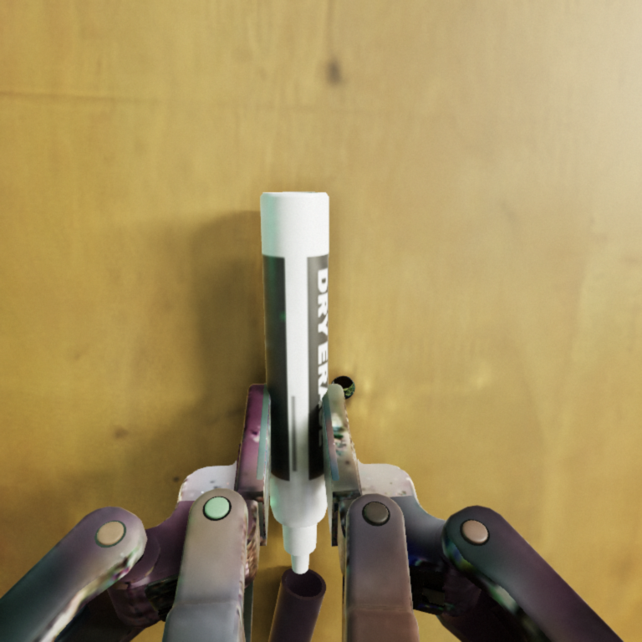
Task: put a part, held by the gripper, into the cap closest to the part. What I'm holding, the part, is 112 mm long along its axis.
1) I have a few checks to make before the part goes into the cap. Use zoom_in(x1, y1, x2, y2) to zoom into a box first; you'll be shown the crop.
zoom_in(250, 450, 400, 600)
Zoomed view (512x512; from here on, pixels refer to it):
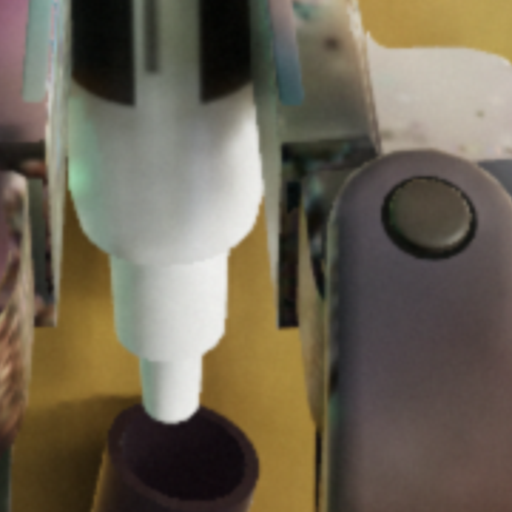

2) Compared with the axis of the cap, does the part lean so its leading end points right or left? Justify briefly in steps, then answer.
Leading end at (171, 402)
30 mm back along its center line: (166, 110)
If it were straight, that would be at (244, 104)
The difference has a component of 73.5 px left
At about 11.55 px/mm, that's 73.5 / 11.55 = 6.4 mm
Its back end leans asin(6.4 / 30) = 12° that way, so its leading end points right
Final answer: right

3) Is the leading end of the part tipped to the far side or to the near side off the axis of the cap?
far side

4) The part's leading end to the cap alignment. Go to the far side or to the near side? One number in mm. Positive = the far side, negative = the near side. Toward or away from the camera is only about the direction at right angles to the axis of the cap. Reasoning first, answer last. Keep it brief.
Leading end at (171, 402), cap at (183, 453)
Gap along the axis ≈ 5.8 mm
Pushed straight in, it lands at (157, 457)
Its miss has a component of 11.0 px to the near side
Scale that way ≈ 7.51 px/mm
Offset = 11.0 / 7.51 = 1.5 mm
Final answer: 1.5
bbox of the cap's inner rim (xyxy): [121, 408, 244, 501]
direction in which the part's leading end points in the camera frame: [0.00, 0.96, 0.26]
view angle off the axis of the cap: 52°
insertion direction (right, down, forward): [-0.22, 0.96, 0.19]
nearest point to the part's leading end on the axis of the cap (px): (197, 398)
